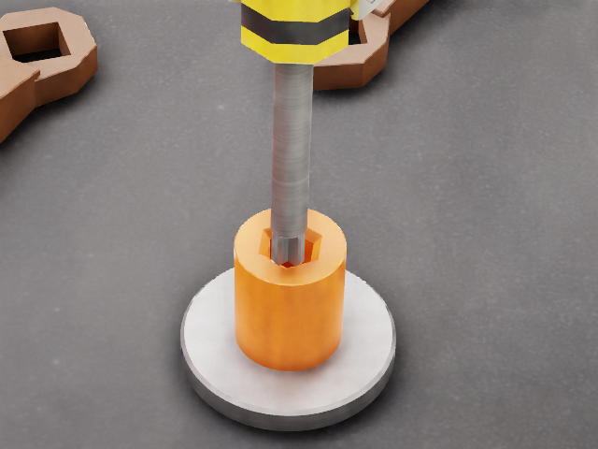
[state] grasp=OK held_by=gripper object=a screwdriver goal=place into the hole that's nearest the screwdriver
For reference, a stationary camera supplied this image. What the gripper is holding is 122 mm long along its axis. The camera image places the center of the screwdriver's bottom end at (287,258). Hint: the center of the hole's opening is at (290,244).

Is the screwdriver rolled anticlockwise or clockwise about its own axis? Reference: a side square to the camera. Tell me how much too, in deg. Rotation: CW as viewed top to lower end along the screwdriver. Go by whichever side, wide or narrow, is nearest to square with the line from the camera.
0°

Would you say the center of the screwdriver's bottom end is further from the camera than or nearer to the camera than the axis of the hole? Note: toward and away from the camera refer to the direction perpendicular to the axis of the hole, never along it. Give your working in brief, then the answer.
Lower end at (287,258), hole at (290,244)
Gap along the axis ≈ 2.0 mm
Pushed straight in, it lands at (287,264)
Its miss has a component of 20.0 px nearer to the camera
Scale that way ≈ 2.86 px/mm
Offset = 20.0 / 2.86 = 7.0 mm
Answer: nearer

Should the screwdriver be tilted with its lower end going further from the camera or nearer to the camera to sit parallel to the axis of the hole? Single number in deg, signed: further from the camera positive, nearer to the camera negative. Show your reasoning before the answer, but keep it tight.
If it were straight, the screwdriver would be seen about 45° from end-on
It's seen about 51° from end-on
Its top leans 51 - 45 = 6° further from the camera, so its lower end points nearer to the camera
Answer: 6
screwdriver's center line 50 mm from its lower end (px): (293,89)
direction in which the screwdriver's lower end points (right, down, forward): [-0.03, 0.79, 0.61]
